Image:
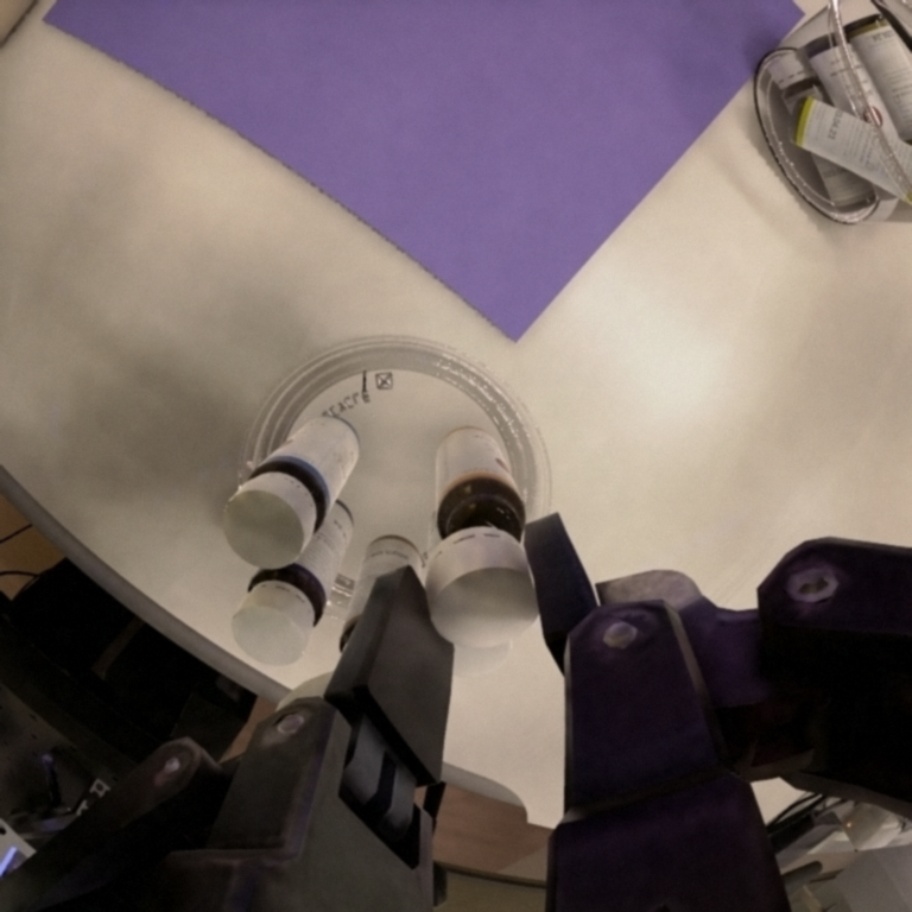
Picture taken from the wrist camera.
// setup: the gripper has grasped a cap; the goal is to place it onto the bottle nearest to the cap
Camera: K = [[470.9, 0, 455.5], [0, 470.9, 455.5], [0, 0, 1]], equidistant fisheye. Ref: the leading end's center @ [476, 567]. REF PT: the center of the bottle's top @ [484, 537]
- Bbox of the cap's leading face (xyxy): [426, 526, 524, 603]
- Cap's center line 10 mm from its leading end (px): [484, 599]
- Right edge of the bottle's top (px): [521, 530]
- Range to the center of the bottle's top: 11.6 cm
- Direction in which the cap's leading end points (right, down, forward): [-0.13, -0.42, 0.90]
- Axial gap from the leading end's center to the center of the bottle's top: 18.4 mm
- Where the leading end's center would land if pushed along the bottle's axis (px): [470, 529]
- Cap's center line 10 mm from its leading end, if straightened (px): [480, 593]
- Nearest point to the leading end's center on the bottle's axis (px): [492, 575]

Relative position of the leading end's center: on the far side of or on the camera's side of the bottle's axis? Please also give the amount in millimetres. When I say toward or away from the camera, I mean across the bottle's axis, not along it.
Camera's side, 2.7 mm

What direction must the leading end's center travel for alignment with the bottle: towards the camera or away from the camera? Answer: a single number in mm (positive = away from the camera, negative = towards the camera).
2.7

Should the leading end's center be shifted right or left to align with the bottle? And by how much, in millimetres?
Right, 3.1 mm

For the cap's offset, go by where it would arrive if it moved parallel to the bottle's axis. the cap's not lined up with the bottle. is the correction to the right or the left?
to the right

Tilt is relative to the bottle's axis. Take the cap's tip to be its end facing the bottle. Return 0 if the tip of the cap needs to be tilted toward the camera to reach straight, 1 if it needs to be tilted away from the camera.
1

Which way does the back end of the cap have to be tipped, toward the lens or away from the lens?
Toward the lens

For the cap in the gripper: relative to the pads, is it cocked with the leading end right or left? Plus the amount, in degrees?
Left, 5°
